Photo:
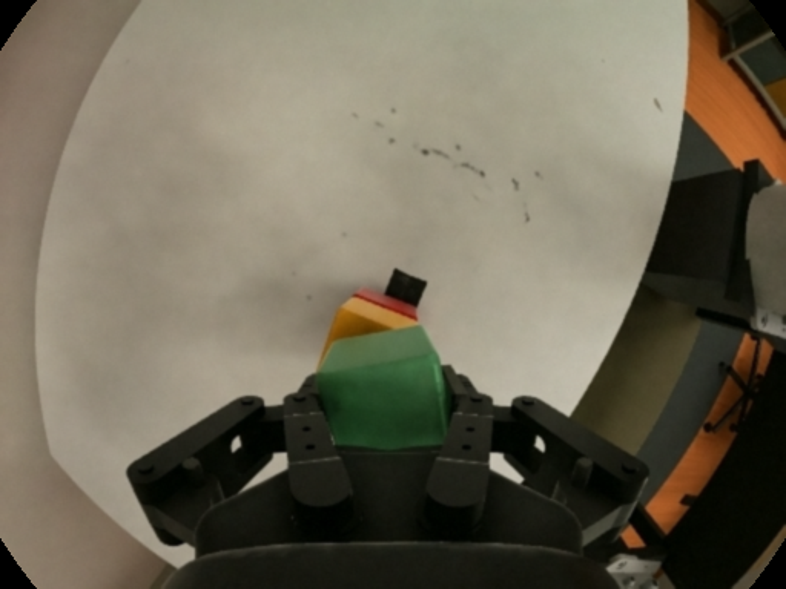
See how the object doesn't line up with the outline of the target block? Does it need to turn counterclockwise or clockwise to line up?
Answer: clockwise
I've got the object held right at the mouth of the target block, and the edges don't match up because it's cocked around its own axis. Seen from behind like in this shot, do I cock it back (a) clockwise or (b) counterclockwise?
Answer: a
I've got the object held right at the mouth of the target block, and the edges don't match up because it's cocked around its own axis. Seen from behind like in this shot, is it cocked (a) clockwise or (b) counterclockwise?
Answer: b
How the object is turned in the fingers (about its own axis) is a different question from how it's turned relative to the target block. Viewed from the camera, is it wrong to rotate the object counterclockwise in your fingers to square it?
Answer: Yes
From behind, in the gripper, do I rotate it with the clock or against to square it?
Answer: with
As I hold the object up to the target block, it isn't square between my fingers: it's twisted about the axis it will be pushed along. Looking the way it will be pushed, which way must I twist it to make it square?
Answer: Clockwise
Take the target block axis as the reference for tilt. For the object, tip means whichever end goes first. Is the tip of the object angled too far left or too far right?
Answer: Too far left
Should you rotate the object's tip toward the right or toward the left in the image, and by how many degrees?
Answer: Toward the right, 4.8°
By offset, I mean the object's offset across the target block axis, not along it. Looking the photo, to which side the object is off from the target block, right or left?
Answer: Right
